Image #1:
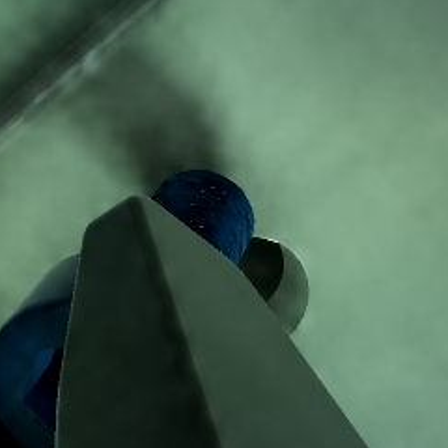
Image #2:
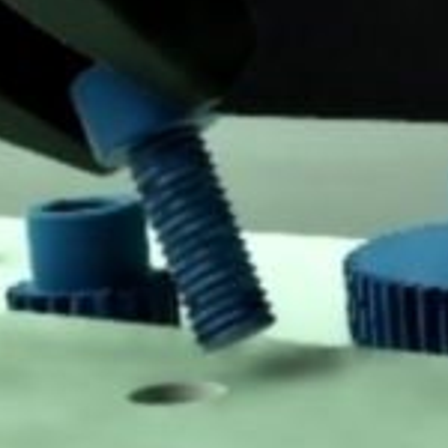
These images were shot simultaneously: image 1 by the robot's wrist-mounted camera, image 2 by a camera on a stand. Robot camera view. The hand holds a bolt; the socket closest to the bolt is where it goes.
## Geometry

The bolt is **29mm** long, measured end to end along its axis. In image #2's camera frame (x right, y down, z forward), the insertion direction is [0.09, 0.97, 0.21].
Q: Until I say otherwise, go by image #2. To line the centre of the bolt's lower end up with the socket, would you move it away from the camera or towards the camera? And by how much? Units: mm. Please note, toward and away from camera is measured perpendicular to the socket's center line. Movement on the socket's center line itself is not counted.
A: towards, 4.7 mm
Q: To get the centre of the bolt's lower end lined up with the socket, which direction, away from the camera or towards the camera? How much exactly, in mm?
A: towards, 4.7 mm
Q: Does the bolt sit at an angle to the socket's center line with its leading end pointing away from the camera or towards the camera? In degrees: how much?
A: towards, 19 degrees
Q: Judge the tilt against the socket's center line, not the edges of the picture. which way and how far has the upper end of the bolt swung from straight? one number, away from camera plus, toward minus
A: +19°
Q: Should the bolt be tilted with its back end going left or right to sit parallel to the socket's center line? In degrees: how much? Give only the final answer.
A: right, 17 degrees
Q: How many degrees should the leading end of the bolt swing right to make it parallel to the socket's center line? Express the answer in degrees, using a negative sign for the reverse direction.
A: -17
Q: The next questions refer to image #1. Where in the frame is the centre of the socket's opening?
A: [251, 293]
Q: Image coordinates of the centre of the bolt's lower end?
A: [203, 216]
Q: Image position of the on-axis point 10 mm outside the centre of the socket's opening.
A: [267, 317]
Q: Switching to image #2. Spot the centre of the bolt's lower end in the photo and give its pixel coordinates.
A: [239, 337]
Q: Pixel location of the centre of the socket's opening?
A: [176, 392]
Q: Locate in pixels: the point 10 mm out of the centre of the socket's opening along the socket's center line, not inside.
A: [167, 287]
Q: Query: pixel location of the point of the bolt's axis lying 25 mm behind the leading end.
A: [141, 98]
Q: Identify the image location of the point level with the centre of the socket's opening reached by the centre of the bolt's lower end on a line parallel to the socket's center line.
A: [242, 375]
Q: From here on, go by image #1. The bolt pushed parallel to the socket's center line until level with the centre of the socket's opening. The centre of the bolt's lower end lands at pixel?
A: [199, 210]
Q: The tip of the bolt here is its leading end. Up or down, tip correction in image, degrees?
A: Down 15°
